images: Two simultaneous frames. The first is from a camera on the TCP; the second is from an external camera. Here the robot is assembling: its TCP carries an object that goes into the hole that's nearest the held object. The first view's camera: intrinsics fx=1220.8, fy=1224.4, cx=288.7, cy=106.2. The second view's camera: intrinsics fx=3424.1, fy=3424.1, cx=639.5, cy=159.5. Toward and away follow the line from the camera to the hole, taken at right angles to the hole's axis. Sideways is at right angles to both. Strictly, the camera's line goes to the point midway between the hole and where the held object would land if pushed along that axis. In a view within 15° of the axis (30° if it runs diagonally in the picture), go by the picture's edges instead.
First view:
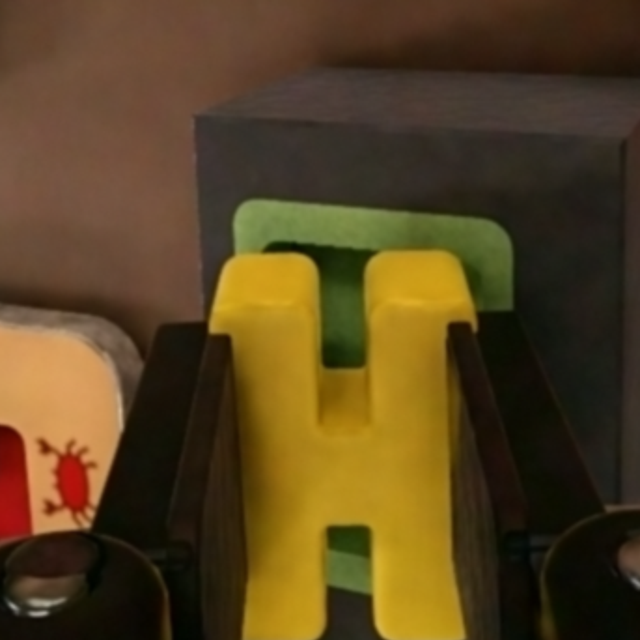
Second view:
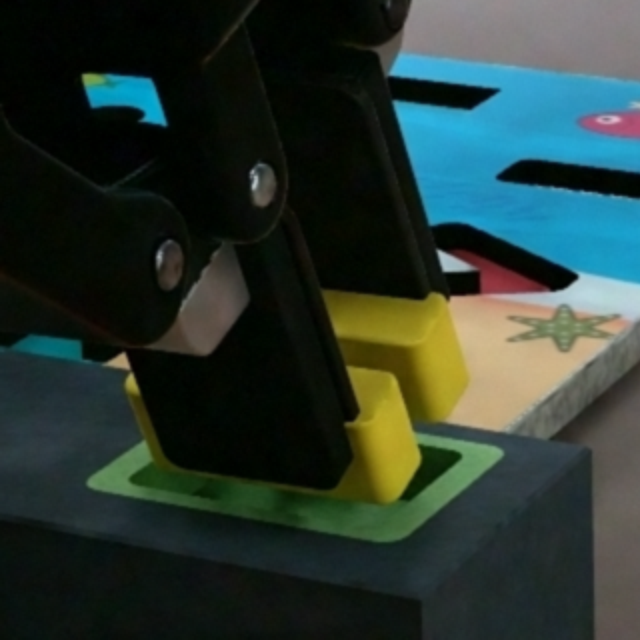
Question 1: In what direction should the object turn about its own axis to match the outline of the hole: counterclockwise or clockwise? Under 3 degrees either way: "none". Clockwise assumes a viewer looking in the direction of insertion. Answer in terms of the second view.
none
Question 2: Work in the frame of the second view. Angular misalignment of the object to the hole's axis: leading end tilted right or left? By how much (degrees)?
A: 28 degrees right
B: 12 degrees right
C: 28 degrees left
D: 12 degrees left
B
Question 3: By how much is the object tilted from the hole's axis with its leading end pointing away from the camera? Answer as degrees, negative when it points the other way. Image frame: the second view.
19
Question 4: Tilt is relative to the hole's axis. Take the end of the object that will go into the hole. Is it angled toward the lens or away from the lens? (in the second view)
Away from the lens
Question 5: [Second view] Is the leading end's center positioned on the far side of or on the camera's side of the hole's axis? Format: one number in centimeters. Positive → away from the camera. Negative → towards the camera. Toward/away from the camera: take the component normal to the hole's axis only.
-0.09
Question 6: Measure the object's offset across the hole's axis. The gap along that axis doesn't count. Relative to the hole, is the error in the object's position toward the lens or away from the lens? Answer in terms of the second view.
Toward the lens
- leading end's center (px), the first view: (345, 411)
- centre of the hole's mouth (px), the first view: (370, 408)
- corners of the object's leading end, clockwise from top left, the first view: (220, 252), (462, 247), (463, 562), (235, 564)
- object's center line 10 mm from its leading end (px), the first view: (346, 464)
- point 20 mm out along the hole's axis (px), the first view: (287, 504)
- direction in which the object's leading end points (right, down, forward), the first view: [0.03, -0.21, 0.98]
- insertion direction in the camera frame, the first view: [0.41, -0.19, 0.89]
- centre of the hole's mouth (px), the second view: (296, 467)
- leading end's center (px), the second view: (312, 422)
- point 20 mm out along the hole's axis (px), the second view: (289, 304)
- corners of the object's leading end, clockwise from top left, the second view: (236, 339), (476, 374), (394, 510), (147, 469)
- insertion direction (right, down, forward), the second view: [0.01, 0.95, 0.32]
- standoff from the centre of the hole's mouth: 0.59 cm
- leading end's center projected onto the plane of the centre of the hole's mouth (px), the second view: (314, 469)
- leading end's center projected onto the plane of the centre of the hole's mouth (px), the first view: (367, 387)
